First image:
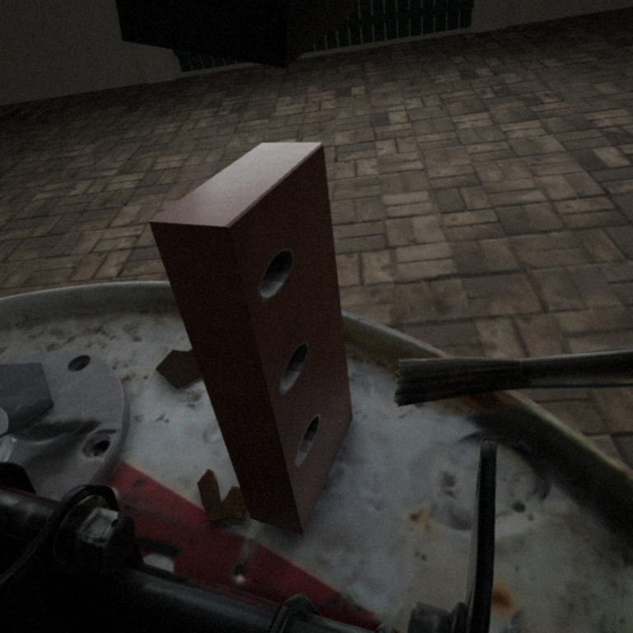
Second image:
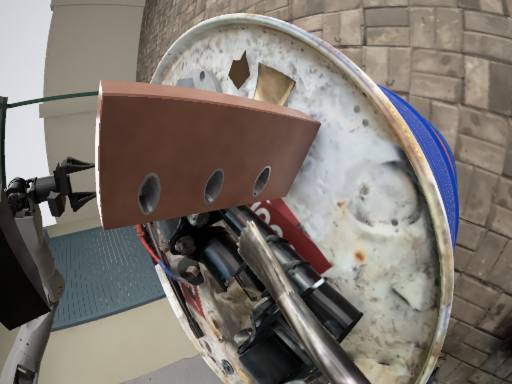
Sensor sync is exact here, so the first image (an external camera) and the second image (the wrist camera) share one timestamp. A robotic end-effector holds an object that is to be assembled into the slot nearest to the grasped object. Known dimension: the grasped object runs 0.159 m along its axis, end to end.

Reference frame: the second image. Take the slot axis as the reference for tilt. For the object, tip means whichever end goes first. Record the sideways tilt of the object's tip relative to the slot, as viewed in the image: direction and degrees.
Right, 5.6°
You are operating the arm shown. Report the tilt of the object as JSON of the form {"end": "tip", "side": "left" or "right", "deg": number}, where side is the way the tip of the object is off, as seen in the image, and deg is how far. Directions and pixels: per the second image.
{"end": "tip", "side": "right", "deg": 5.6}
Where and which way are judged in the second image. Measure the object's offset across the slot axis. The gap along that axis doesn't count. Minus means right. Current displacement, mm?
3.1 mm
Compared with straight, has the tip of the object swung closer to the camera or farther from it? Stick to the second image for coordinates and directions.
farther
